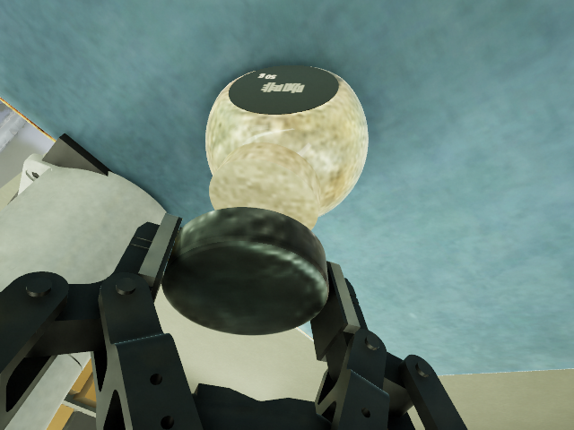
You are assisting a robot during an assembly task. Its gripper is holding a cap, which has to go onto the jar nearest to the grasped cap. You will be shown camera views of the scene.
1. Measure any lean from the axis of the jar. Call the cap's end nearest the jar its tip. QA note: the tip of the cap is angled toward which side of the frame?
Left
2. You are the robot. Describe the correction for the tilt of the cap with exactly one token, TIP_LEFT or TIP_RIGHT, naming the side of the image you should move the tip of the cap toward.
TIP_RIGHT
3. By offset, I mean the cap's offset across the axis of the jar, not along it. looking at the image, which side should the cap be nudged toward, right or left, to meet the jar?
left
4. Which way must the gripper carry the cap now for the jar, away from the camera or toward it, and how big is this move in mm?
Toward the camera, 3.4 mm.
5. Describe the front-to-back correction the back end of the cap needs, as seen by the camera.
Leaning away from the camera
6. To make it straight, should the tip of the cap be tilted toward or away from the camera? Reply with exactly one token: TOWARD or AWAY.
TOWARD
